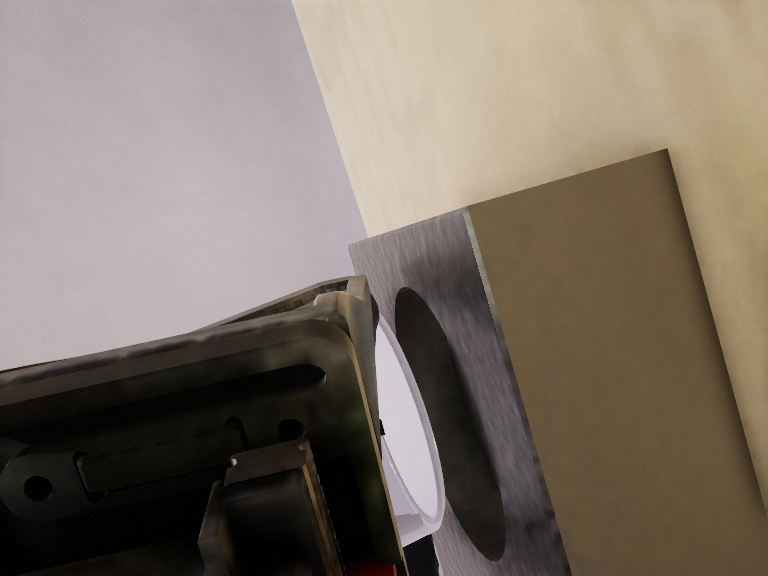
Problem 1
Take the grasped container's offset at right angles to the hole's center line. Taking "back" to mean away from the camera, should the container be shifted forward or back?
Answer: forward

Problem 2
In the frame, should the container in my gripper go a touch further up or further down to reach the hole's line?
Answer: down

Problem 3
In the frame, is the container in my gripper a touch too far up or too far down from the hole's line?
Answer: up

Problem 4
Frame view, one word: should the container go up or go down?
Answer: down

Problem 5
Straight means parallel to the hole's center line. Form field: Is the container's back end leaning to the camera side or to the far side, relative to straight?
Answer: The back end leans 1.8° to the camera side.

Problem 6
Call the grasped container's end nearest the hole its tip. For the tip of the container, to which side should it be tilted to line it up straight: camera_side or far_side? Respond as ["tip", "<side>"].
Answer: ["tip", "camera_side"]
